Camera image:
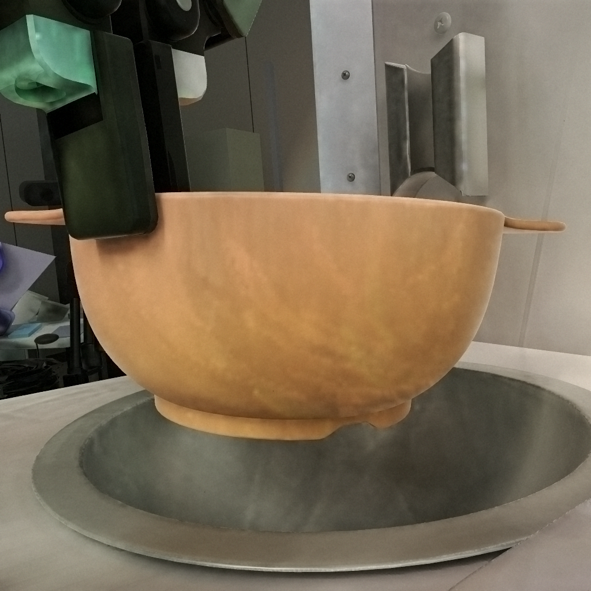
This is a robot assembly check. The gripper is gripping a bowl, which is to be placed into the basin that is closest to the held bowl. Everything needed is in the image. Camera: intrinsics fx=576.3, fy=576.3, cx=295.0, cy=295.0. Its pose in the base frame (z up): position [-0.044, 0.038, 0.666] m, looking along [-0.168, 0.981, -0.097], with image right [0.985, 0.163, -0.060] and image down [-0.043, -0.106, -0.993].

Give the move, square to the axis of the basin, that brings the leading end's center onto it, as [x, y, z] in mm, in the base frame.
[13.7, 2.5, 0.0]
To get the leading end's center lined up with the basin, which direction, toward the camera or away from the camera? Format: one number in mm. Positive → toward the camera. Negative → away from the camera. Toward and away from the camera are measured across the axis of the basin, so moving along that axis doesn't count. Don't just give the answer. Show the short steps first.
Leading end at (283, 401), basin at (330, 415)
Gap along the axis ≈ 5.2 mm
Pushed straight in, it lands at (284, 418)
Its miss has a component of 0.2 px toward the camera
Scale that way ≈ 1.01 px/mm
Offset = 0.2 / 1.01 = 0.2 mm
So: -0.2
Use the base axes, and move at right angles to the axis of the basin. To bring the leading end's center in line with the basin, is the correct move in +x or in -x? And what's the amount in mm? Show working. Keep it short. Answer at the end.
Move right ≈ 13.9 mm, along [0.99, 0.16, 0.00]
Move away from the camera ≈ 0.2 mm, along [-0.16, 0.99, 0.00]
x: 13.9 × 0.99 + 0.2 × -0.16 = 13.7 mm
So: +x, 13.7 mm
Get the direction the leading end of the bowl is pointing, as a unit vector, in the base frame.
[-0.07, -0.03, -1.00]
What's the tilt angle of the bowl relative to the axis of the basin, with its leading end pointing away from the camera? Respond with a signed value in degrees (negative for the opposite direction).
-1
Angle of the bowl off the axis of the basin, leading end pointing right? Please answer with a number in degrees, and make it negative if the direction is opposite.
-4
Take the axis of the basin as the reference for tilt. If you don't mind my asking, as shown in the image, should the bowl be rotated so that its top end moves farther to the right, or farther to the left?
Its top end should move 4° farther to the left.
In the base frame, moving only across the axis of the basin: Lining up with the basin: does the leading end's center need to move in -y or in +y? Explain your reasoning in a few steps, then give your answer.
Move right ≈ 13.9 mm, along [0.99, 0.16, 0.00]
Move away from the camera ≈ 0.2 mm, along [-0.16, 0.99, 0.00]
y: 13.9 × 0.16 + 0.2 × 0.99 = 2.4 mm
So: +y
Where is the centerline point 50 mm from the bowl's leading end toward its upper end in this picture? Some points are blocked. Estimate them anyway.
(285, 234)
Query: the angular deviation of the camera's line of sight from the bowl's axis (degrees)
75 degrees
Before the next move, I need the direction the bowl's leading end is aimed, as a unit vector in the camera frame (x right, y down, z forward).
[-0.02, 1.00, 0.07]
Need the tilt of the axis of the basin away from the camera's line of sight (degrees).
73 degrees
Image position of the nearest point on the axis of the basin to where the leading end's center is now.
(329, 398)
